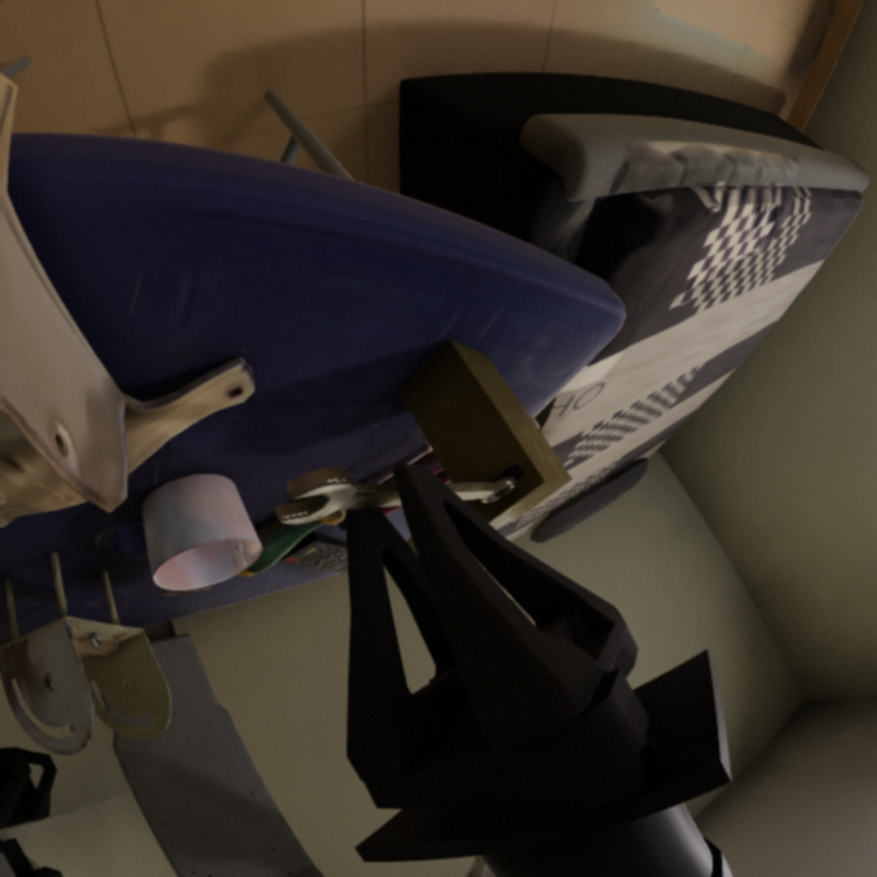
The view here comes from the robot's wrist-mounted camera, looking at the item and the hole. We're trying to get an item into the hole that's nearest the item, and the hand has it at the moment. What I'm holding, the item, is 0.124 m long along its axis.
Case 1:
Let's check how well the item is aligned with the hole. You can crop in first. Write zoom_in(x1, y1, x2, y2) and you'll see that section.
zoom_in(450, 440, 590, 580)
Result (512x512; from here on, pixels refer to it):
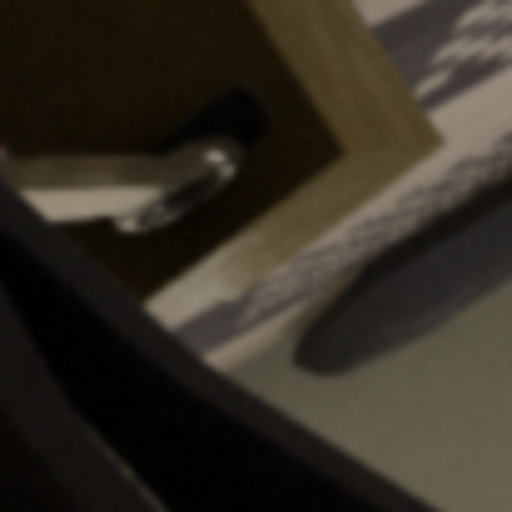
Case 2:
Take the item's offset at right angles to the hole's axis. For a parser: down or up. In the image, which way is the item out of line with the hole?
down
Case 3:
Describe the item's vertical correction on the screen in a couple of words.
Move it up
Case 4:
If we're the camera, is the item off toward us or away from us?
toward us
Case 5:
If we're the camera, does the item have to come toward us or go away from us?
away from us
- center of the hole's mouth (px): (195,150)
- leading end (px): (207,182)
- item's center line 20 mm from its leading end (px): (135,186)
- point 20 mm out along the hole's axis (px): (120,154)
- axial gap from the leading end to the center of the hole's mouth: 0.0006 m
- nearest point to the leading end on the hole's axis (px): (193,150)
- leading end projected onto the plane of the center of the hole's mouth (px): (209,181)
